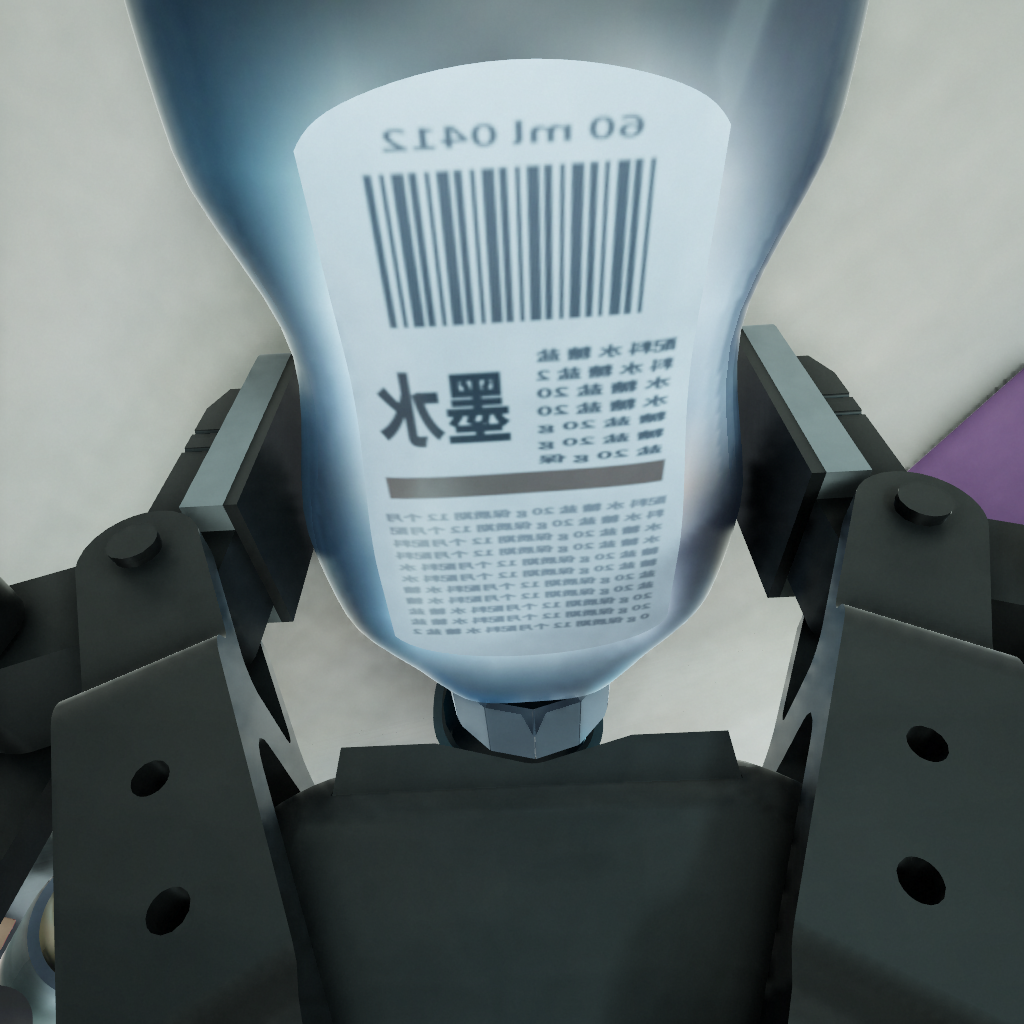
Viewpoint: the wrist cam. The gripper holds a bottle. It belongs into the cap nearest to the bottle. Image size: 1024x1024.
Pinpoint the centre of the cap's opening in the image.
(518, 704)

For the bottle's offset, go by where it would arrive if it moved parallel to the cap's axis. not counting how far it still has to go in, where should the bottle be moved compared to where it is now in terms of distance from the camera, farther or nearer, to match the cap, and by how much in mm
farther, 3.0 mm

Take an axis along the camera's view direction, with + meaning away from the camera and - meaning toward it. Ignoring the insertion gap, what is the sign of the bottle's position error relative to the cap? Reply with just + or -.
-

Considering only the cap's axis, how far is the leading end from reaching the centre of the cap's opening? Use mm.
12.5 mm

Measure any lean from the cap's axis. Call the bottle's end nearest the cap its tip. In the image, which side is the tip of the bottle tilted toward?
Right

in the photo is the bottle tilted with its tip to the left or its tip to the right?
right

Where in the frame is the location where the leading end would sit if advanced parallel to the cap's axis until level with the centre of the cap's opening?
(525, 716)

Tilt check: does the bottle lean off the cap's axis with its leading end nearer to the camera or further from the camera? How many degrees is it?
Further, 6°

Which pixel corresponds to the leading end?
(530, 681)

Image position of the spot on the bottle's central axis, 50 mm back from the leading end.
(522, 511)

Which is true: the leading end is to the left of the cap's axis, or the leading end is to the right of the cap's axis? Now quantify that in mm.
Right, 2.0 mm

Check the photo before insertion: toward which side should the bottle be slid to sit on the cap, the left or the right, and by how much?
The left, 2.0 mm
